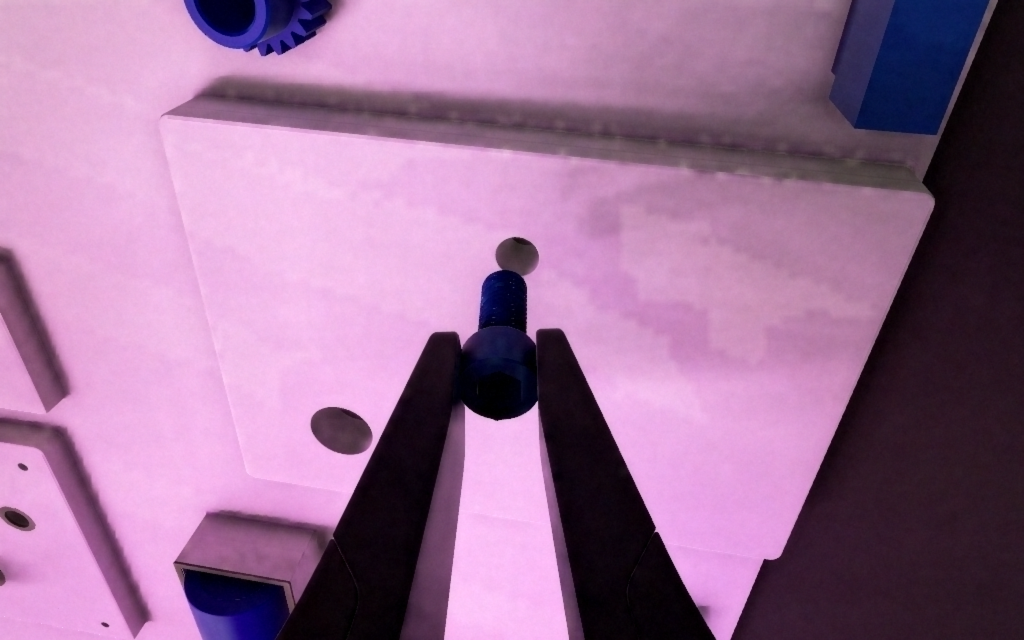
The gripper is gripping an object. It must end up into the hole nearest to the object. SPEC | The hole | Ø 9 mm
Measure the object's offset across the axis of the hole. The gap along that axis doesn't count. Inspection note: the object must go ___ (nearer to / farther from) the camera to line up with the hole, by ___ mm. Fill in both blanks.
Farther from, 2.8 mm

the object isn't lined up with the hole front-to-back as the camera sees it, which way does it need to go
back, away from the camera

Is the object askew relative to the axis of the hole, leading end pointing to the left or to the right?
left

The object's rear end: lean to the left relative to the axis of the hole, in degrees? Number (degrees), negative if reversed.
-7
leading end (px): (504, 287)
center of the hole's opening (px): (517, 257)
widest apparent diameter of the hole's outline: 43 px
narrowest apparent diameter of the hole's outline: 37 px
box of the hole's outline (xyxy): [495, 237, 538, 275]
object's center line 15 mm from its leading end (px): (501, 336)
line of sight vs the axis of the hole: 30 degrees
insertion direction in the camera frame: [0.16, -0.56, 0.82]
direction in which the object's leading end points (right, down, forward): [0.03, -0.58, 0.81]
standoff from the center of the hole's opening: 16.9 mm
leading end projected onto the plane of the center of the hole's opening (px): (518, 244)
